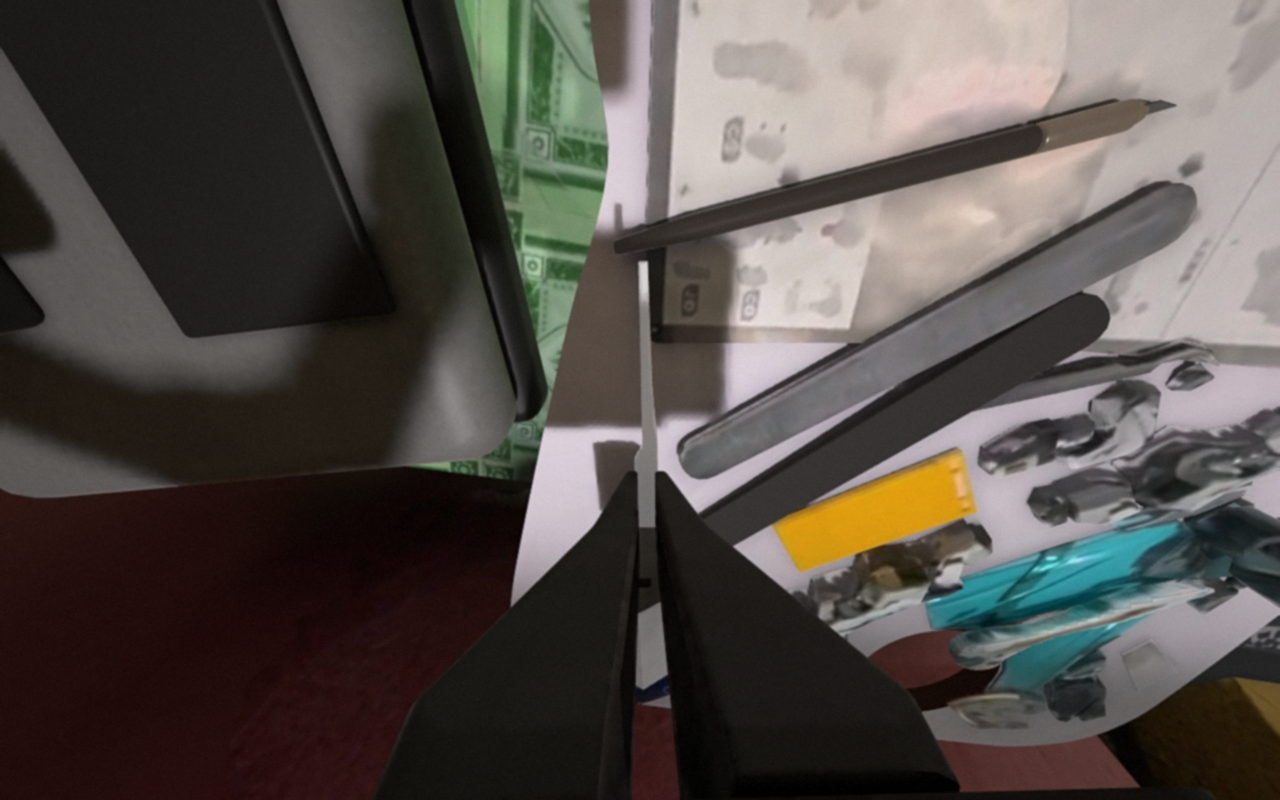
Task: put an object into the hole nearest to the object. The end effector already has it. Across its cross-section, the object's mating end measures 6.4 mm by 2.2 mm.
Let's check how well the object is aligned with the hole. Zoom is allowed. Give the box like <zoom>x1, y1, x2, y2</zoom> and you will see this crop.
<zoom>560, 420, 790, 650</zoom>
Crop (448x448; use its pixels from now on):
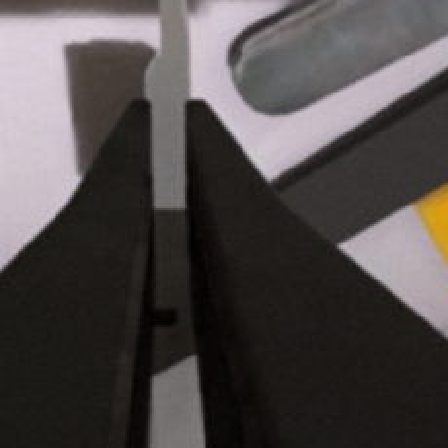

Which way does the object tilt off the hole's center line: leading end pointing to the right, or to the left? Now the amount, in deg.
left, 1°

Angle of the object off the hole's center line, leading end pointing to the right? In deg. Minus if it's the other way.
-1

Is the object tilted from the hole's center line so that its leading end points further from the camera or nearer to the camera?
nearer

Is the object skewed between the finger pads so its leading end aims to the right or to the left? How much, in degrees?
right, 1°
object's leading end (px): (169, 207)
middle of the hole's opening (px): (153, 317)
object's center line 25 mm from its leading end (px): (164, 49)
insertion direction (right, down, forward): [0.04, 0.90, 0.44]
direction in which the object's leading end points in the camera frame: [0.03, 0.95, 0.30]
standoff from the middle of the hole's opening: 0.023 m
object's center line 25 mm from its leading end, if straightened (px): (163, 63)
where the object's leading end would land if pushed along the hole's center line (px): (175, 315)
